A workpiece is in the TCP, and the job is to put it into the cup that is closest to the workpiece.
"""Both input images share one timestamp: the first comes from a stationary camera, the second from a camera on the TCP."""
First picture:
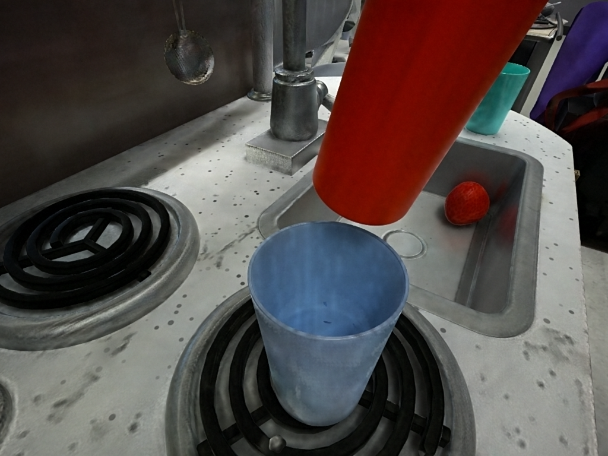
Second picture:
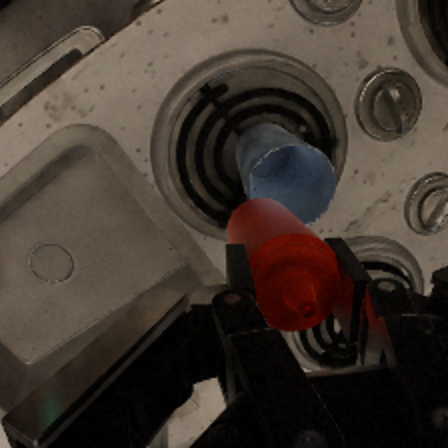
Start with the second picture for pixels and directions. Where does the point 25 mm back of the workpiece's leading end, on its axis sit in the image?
(267, 242)
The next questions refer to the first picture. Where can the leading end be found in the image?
(360, 189)
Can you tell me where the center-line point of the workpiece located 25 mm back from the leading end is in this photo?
(391, 123)
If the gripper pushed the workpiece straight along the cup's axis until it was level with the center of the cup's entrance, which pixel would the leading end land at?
(354, 223)
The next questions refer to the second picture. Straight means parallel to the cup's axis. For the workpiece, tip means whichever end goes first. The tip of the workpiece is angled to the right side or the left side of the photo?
It is angled to the right side.
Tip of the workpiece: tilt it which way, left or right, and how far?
6° to the left
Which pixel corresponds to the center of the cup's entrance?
(292, 188)
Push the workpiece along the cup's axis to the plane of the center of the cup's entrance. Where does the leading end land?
(253, 218)
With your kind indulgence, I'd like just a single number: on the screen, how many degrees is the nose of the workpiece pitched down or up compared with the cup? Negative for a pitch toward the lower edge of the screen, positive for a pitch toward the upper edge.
-13°
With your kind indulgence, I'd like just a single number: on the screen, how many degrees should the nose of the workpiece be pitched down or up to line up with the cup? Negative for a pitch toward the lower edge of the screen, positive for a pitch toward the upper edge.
+13°
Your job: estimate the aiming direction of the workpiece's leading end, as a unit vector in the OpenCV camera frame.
[-0.03, -0.21, 0.98]
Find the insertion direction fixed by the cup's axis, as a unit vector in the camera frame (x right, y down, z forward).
[-0.14, -0.42, 0.90]
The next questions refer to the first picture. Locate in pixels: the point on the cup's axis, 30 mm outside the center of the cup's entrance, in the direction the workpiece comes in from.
(336, 186)
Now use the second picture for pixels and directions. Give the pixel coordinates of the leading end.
(260, 230)
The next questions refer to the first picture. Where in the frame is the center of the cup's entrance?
(327, 269)
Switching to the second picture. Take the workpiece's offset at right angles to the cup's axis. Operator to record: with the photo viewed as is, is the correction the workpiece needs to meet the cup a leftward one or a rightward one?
Rightward
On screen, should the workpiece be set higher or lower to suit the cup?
higher
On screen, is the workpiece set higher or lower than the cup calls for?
lower
